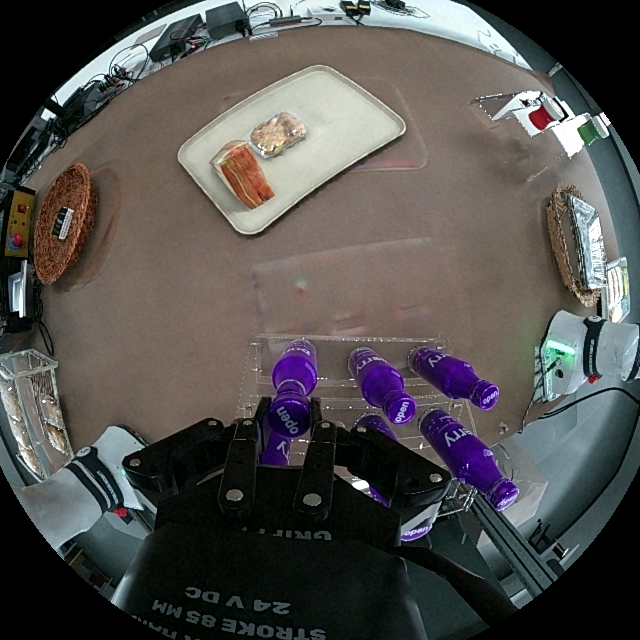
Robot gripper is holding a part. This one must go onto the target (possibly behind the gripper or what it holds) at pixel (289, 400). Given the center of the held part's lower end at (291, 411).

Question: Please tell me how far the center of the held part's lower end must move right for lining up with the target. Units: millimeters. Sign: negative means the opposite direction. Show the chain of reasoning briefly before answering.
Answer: Leading end at (291, 411), target at (289, 400)
Gap along the axis ≈ 32.2 mm
Pushed straight on, it lands at (294, 394)
Its miss has a component of 3.9 px right
Scale that way ≈ 1.21 px/mm
Offset = 3.9 / 1.21 = 3.2 mm
Answer: -3.2
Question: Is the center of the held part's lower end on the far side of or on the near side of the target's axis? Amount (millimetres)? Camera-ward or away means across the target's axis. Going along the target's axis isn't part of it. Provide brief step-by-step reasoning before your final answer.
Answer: Leading end at (291, 411), target at (289, 400)
Gap along the axis ≈ 32.2 mm
Pushed straight on, it lands at (294, 394)
Its miss has a component of 7.6 px to the near side
Scale that way ≈ 1.1 px/mm
Offset = 7.6 / 1.1 = 6.9 mm
Answer: 6.9 mm to the near side
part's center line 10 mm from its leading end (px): (290, 415)
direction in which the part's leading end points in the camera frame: [-0.04, 0.05, 1.00]
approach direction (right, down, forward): [-0.03, -0.08, 1.00]
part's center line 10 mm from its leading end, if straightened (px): (290, 417)
